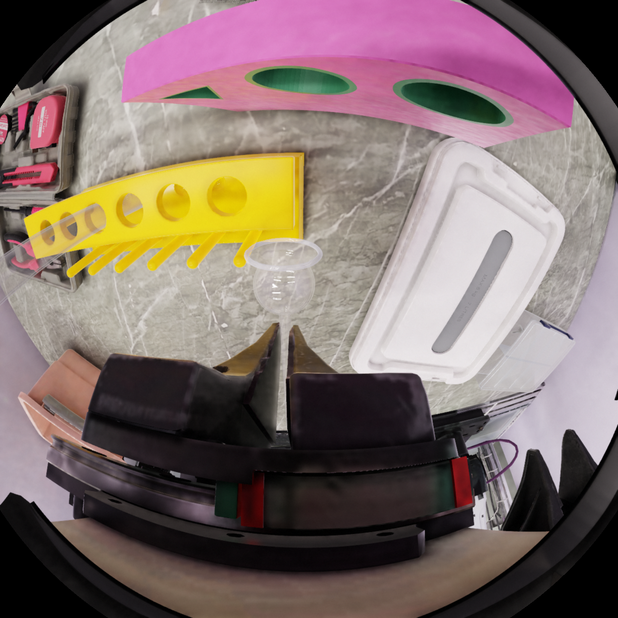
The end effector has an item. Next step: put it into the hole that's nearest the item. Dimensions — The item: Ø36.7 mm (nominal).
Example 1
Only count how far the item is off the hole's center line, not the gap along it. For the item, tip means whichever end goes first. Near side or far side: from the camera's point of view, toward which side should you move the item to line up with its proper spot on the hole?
Far side
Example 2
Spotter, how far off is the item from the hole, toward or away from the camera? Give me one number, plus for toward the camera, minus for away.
+5.7 mm
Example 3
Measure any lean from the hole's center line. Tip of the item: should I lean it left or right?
Right.
